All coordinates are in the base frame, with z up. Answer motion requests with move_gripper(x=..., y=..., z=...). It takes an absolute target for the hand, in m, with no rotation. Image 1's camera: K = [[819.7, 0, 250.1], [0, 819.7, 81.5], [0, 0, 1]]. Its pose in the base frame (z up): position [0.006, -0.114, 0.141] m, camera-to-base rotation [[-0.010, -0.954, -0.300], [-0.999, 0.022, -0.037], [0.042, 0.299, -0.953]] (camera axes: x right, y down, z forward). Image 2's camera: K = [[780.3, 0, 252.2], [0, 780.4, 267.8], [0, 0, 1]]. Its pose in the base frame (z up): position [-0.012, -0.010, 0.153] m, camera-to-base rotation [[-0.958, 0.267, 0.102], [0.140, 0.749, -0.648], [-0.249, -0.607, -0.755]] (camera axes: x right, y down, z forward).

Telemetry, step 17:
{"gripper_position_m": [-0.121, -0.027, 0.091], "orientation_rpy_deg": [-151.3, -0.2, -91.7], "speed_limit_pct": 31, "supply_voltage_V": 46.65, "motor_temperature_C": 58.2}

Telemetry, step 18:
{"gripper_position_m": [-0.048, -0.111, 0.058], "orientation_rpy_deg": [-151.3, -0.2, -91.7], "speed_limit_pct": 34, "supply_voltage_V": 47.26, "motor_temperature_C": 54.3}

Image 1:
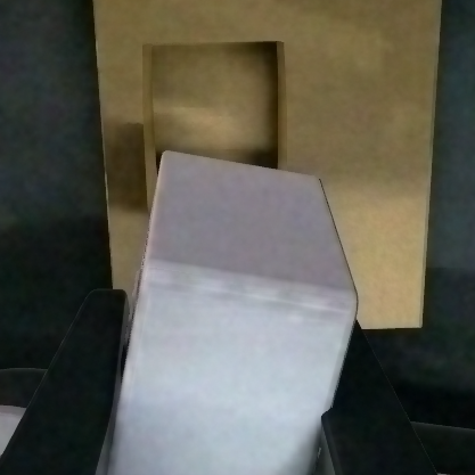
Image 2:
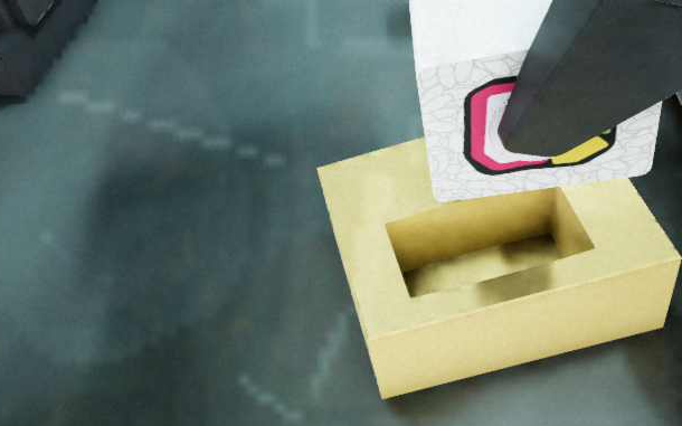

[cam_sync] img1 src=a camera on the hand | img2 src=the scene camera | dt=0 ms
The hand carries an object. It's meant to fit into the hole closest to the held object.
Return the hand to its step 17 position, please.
move_gripper(x=-0.121, y=-0.027, z=0.091)
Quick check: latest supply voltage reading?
47.26 V
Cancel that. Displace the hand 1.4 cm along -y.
move_gripper(x=-0.048, y=-0.125, z=0.058)
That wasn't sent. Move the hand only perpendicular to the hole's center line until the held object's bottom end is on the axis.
move_gripper(x=-0.039, y=-0.111, z=0.058)
